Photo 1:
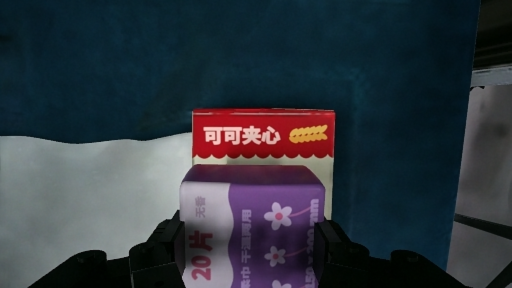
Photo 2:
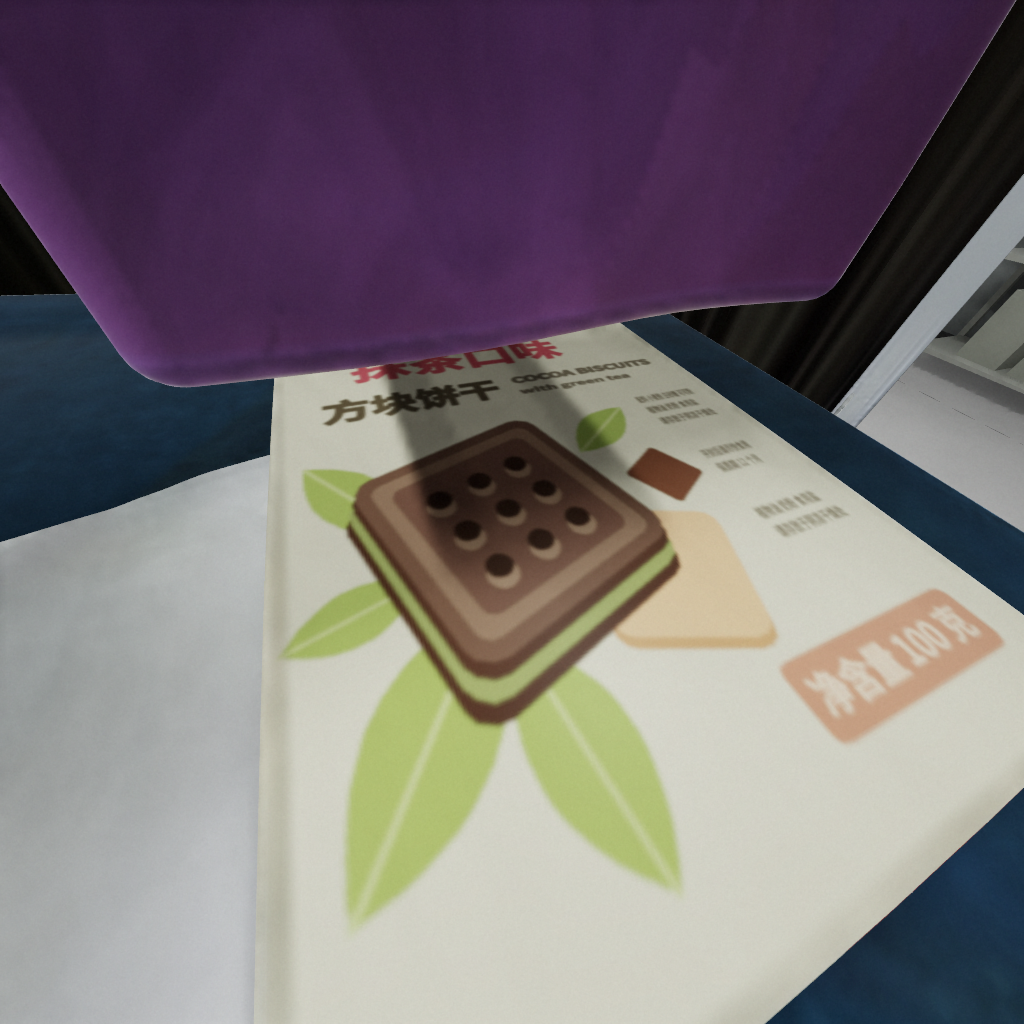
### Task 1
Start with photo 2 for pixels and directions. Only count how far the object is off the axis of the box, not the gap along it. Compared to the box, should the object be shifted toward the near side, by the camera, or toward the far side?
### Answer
Toward the near side, 2 mm.

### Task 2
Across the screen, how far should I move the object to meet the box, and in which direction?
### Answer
13 mm to the right

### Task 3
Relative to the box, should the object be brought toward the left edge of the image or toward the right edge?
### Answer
It should be brought toward the right edge.

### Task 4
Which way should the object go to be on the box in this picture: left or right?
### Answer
right

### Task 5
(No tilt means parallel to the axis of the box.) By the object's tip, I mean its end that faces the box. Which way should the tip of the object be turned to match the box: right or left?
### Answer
Left

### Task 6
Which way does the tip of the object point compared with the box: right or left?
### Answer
Right
